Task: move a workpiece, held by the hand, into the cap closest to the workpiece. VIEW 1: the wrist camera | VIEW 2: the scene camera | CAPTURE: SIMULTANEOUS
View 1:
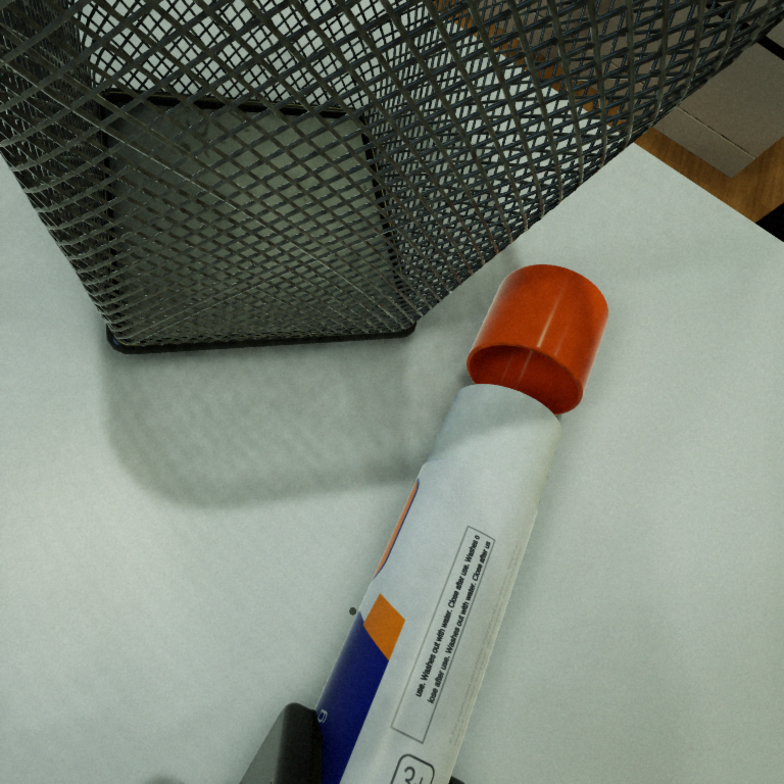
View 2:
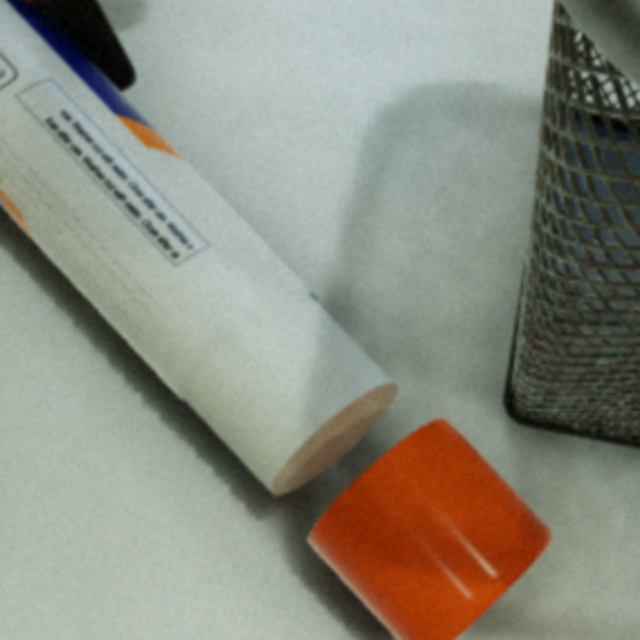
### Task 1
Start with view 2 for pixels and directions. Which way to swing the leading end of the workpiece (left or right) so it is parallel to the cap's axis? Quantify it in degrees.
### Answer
0°

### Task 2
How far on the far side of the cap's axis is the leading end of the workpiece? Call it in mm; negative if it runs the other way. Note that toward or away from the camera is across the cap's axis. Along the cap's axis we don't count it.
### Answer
+1.6

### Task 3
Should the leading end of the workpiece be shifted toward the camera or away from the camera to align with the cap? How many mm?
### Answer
Toward, 1.6 mm
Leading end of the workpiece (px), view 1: (506,417)
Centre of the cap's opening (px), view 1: (522,381)
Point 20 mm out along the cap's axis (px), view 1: (493,455)
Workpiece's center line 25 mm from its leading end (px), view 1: (467,516)
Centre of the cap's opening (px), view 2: (379,479)
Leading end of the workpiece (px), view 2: (336,439)
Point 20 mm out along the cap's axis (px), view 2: (290,385)
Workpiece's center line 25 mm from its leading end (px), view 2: (228,324)
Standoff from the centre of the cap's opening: 9.3 mm
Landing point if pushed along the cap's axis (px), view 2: (377,483)
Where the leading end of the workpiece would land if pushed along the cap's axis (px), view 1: (519,384)

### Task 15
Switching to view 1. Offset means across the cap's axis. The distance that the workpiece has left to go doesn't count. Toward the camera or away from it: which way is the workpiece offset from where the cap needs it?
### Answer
Away

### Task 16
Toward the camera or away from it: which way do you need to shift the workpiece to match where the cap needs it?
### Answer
Toward
